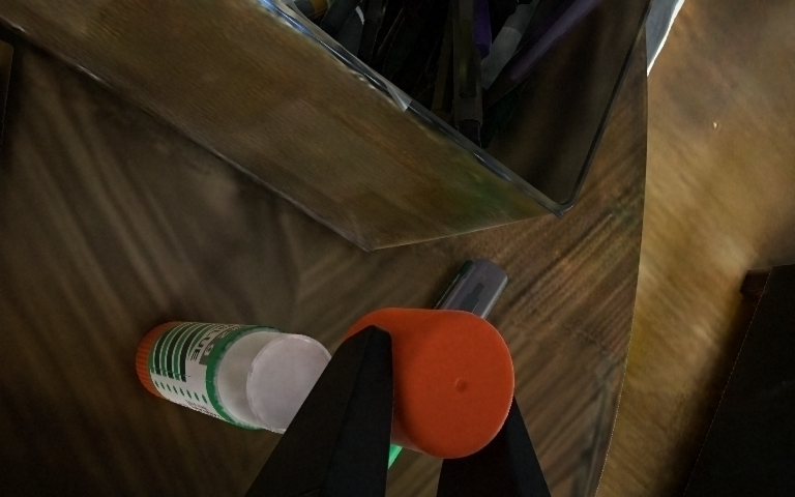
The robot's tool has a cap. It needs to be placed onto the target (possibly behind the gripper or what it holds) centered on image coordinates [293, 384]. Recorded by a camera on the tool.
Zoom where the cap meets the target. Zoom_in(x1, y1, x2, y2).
zoom_in(200, 160, 500, 460)
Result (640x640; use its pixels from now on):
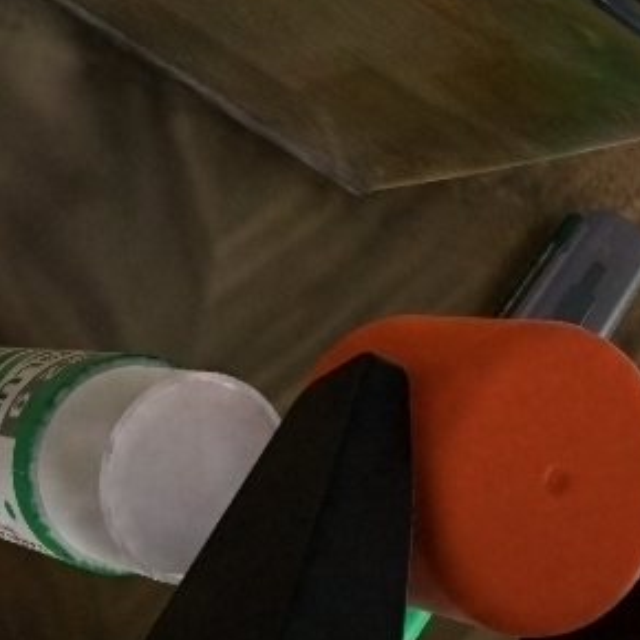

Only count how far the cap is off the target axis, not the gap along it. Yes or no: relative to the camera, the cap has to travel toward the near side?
Yes

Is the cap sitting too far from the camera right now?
Yes

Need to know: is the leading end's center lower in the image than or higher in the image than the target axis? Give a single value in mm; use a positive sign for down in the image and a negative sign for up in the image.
-5.6

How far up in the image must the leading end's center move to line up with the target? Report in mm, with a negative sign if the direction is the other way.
-5.6

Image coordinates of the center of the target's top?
(199,478)

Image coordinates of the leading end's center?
(407,455)

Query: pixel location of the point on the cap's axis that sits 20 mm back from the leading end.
(533,476)

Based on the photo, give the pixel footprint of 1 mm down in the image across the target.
9.4

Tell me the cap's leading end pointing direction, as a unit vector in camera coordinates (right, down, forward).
[-0.53, 0.05, 0.85]

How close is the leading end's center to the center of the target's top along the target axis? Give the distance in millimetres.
34.5 mm

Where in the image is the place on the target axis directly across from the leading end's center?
(358,510)

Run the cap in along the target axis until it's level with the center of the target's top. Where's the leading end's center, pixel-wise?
(243,432)

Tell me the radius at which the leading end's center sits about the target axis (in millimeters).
7.0 mm
